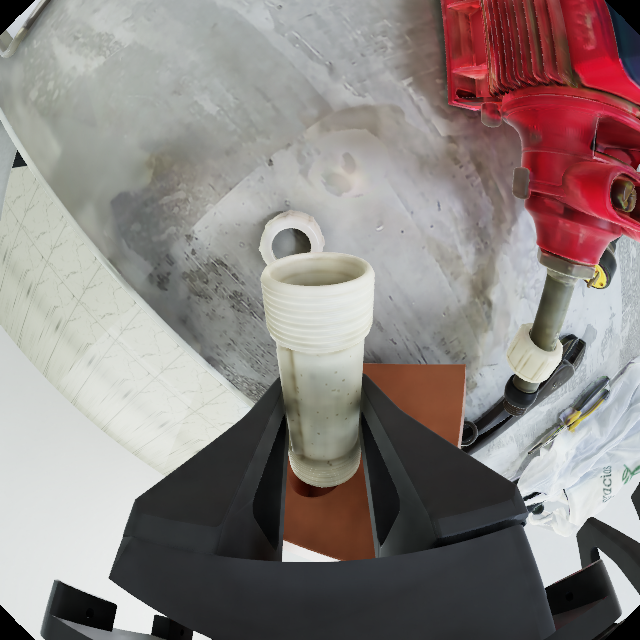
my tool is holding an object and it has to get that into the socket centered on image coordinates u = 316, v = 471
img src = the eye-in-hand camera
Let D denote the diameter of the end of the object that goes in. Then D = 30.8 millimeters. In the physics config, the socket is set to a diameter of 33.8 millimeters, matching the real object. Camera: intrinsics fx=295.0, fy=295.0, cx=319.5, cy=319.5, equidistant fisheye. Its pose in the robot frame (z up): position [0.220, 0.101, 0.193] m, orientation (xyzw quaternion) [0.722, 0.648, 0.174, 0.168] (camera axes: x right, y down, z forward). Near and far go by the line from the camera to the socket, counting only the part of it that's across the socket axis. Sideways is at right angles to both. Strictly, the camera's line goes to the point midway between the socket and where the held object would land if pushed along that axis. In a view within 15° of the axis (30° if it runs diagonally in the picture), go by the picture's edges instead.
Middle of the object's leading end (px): (325, 459)
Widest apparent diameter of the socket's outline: 59 px
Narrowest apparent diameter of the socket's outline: 46 px
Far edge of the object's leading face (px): (311, 435)
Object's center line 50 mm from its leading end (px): (321, 374)
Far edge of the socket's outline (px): (305, 452)
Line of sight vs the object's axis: 34°
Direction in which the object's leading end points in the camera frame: [0.03, 0.87, 0.49]
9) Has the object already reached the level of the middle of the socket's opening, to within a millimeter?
No
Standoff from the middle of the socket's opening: 33 mm
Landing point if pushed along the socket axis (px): (343, 491)
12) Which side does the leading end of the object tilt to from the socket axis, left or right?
Left
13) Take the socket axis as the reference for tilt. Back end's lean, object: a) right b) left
a
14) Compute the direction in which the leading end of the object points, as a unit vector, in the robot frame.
[1.00, -0.07, -0.02]
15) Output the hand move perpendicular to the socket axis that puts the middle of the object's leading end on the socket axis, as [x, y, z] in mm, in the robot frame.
[3.0, -14.3, -16.6]
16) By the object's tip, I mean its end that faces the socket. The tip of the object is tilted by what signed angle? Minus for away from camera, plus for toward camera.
-7°
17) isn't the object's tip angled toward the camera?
no
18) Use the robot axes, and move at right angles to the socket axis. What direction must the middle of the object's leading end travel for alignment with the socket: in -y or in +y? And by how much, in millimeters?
-y, 14 mm
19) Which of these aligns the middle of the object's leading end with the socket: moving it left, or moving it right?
Left
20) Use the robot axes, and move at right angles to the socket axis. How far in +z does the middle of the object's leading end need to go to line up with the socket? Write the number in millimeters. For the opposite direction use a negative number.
-17
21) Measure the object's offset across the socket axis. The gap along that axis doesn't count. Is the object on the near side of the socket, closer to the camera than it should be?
Yes
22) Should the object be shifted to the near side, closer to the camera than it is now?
No
